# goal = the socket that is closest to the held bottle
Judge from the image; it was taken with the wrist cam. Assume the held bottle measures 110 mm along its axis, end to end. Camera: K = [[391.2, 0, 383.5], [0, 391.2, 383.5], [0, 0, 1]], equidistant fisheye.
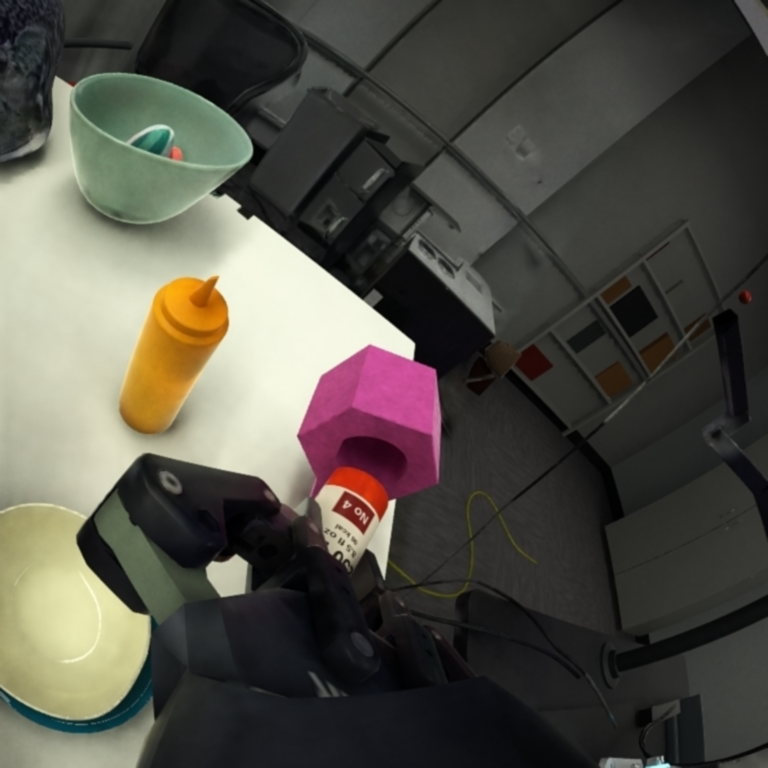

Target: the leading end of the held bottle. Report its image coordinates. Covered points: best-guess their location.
(359, 488)
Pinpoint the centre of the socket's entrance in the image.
(369, 462)
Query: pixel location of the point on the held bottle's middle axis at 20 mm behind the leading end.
(341, 518)
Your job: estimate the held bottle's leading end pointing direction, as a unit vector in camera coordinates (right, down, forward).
[0.38, -0.53, 0.76]
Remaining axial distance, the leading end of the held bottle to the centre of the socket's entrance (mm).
9.3 mm
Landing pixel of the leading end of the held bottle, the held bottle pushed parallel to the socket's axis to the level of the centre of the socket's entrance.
(362, 473)
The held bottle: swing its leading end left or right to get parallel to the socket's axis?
Left
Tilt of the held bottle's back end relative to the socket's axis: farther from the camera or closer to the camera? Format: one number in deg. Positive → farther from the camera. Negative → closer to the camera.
-2.3
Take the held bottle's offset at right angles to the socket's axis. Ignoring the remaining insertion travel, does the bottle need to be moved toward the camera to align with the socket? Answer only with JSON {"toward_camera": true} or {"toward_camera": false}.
{"toward_camera": true}
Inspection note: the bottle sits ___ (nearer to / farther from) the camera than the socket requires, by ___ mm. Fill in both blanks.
Farther from, 9.8 mm
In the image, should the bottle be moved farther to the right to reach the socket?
Yes
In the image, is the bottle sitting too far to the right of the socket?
No
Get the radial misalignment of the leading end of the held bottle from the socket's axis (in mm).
10.0
